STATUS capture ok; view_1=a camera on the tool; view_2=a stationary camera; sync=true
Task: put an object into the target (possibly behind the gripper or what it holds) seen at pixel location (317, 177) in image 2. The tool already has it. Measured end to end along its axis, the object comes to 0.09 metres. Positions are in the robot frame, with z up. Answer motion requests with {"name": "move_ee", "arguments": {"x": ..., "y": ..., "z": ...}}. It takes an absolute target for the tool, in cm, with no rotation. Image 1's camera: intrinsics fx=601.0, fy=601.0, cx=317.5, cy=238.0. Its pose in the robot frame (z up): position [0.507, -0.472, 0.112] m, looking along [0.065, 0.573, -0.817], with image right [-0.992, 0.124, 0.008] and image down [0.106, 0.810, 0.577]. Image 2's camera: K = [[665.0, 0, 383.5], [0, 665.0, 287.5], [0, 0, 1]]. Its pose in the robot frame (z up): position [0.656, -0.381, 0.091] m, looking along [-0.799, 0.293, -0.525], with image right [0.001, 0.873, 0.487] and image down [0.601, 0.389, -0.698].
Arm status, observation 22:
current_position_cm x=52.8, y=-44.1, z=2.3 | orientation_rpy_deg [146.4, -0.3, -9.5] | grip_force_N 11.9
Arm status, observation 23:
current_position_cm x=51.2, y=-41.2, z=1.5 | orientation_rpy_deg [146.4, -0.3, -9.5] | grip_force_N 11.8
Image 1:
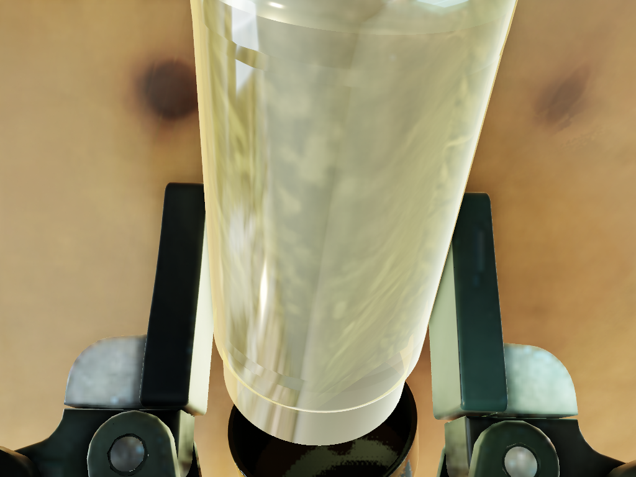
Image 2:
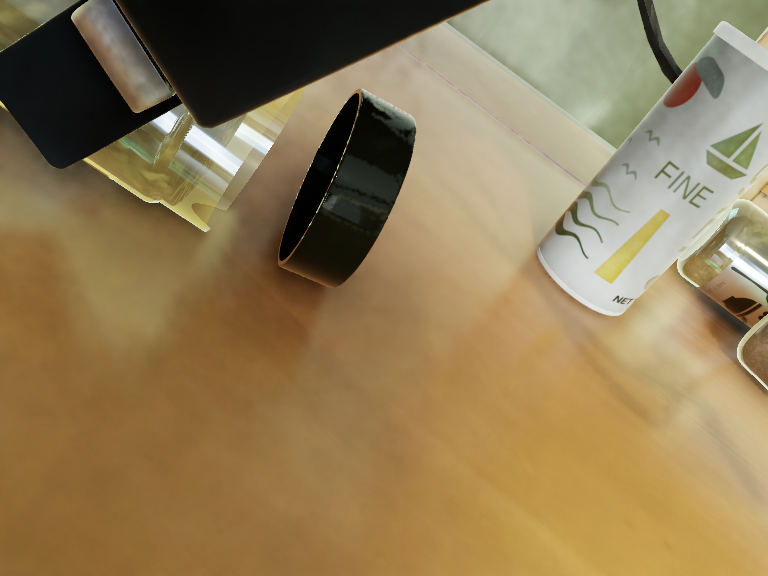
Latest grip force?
11.8 N

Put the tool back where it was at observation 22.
{"name": "move_ee", "arguments": {"x": 52.8, "y": -44.1, "z": 2.3}}
